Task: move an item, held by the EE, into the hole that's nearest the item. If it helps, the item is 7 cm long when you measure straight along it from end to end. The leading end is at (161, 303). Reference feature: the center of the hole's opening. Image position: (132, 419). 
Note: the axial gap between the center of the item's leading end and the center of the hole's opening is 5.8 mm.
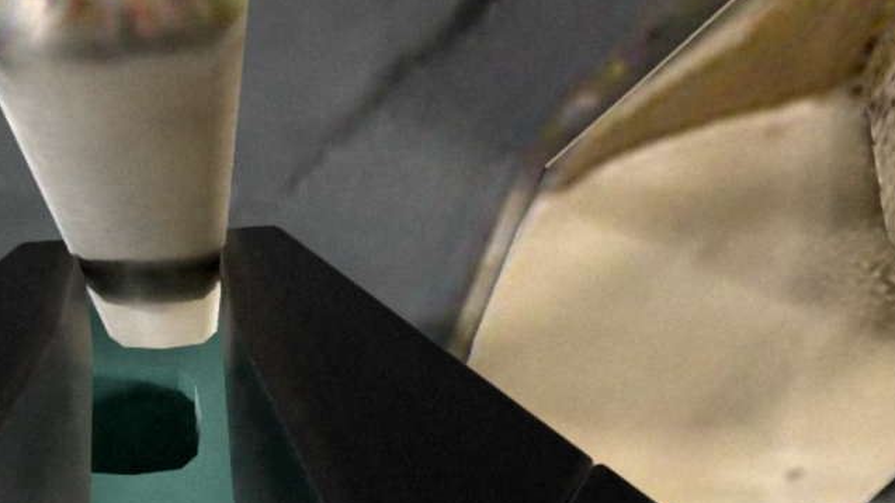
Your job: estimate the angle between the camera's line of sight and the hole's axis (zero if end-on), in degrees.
24

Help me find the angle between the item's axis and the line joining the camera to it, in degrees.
11

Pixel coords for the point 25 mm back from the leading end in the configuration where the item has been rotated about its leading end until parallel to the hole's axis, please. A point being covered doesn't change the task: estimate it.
(149, 139)

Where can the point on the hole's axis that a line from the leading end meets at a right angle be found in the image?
(128, 393)

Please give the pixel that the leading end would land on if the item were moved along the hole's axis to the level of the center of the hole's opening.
(164, 332)

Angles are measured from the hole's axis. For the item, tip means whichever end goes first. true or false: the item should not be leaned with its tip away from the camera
true

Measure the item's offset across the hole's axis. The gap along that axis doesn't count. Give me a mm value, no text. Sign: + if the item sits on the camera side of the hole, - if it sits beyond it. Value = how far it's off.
-9.0

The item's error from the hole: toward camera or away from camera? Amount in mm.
Away from camera, 9.0 mm.

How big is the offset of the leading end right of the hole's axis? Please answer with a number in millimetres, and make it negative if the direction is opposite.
4.0

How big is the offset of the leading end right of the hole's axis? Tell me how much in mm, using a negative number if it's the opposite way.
4.0
